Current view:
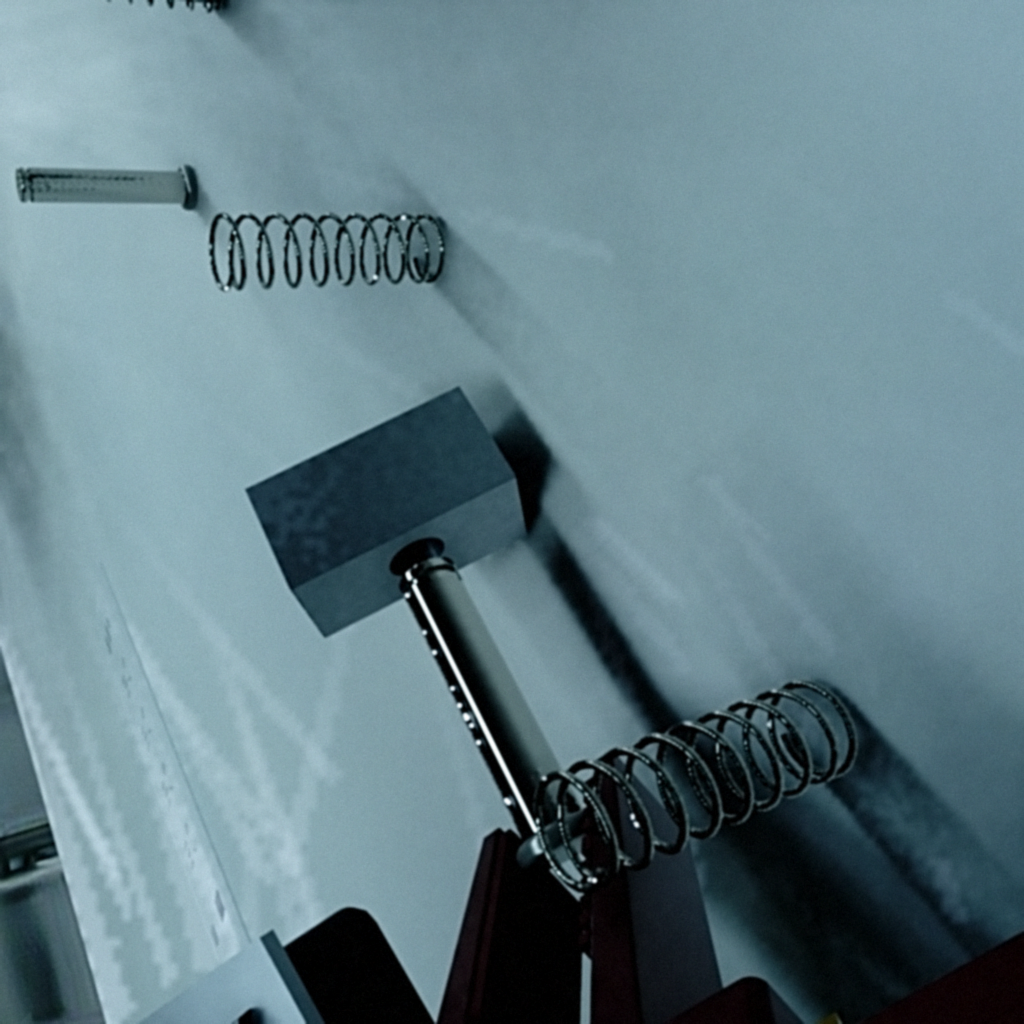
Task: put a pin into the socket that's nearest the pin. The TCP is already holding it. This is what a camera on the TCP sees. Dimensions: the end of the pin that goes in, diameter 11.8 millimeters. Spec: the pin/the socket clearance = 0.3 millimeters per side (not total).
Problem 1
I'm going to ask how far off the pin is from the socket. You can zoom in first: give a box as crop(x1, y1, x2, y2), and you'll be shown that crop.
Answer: crop(300, 470, 650, 820)
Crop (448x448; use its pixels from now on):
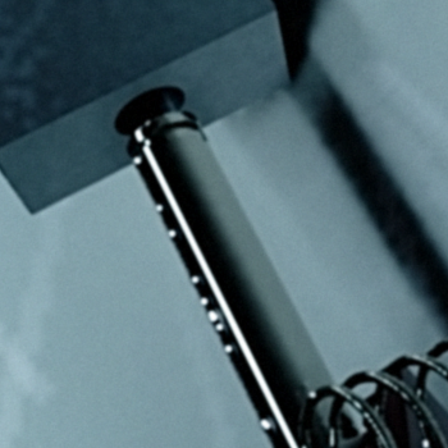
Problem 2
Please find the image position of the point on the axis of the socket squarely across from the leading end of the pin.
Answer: (169, 147)
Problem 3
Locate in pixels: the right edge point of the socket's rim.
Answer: (184, 93)
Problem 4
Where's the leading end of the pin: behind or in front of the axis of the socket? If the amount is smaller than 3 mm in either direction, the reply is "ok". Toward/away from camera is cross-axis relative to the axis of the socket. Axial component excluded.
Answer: in front
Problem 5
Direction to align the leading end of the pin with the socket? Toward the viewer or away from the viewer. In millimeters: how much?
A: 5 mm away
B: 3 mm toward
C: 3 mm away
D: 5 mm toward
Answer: A
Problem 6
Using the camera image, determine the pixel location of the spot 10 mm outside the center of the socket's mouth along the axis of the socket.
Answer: (176, 160)
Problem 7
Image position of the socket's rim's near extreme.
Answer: (141, 94)
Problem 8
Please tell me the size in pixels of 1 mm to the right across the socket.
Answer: 6.2
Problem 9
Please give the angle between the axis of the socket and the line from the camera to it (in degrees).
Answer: 61°
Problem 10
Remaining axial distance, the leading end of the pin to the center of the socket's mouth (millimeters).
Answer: 7 mm
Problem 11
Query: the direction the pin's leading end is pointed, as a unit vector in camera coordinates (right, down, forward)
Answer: [-0.44, -0.76, 0.48]
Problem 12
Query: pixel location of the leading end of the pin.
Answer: (161, 133)
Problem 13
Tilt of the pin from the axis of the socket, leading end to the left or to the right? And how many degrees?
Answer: right, 1°
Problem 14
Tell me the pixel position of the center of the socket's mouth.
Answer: (150, 111)
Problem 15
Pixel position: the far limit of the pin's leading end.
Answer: (169, 149)
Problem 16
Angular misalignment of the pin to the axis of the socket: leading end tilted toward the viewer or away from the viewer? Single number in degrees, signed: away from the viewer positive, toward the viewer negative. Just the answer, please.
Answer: 0
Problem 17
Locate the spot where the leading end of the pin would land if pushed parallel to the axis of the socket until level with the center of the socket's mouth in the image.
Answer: (141, 96)
